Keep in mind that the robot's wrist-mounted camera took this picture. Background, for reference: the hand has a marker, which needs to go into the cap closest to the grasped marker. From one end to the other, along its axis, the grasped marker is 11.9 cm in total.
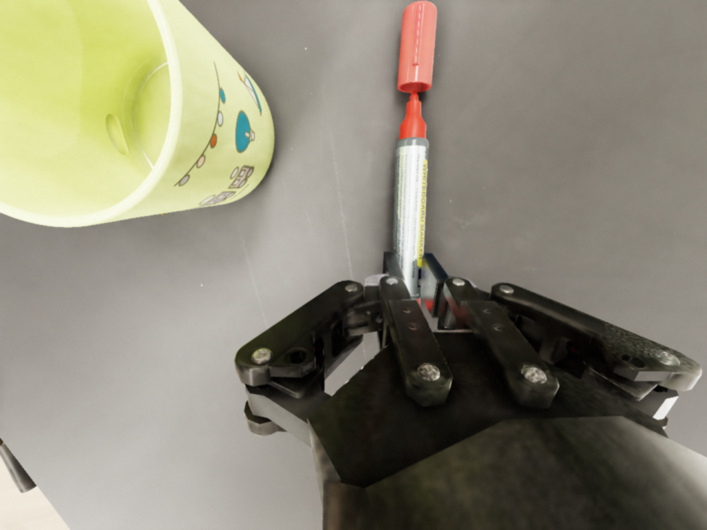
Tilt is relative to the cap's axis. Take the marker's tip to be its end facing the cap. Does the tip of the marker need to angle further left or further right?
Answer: Further right

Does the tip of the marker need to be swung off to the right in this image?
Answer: Yes.

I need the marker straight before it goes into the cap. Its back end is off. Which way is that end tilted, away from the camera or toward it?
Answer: Toward the camera.

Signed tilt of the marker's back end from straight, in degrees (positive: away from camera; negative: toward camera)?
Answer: -8°
